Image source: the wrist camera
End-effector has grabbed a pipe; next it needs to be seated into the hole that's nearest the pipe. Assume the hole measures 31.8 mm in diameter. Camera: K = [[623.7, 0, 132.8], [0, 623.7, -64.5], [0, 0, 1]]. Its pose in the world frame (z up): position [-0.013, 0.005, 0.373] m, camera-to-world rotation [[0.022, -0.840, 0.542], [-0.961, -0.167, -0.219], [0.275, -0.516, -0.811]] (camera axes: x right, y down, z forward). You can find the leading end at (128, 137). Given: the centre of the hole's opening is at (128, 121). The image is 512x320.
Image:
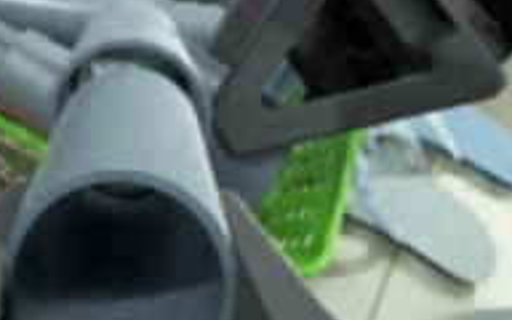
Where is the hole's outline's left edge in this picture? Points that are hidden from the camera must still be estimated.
(56, 118)
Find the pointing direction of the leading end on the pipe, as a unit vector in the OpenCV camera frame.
[0.02, -0.01, 1.00]
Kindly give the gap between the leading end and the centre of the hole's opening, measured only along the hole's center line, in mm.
7.1 mm
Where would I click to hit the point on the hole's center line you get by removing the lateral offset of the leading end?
(128, 130)
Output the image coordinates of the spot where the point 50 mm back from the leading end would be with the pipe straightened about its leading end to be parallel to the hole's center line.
(125, 252)
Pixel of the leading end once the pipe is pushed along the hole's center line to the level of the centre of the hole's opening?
(128, 127)
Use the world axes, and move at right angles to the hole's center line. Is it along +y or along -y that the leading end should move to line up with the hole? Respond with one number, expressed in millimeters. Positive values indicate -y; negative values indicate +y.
-0.3
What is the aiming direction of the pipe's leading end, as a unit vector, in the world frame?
[0.55, -0.23, -0.80]
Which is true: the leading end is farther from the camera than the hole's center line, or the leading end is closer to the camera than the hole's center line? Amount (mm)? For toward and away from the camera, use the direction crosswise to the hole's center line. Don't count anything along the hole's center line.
farther, 1.5 mm
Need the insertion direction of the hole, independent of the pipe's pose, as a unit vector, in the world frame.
[0.53, -0.22, -0.82]
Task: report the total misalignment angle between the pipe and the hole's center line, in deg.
2°
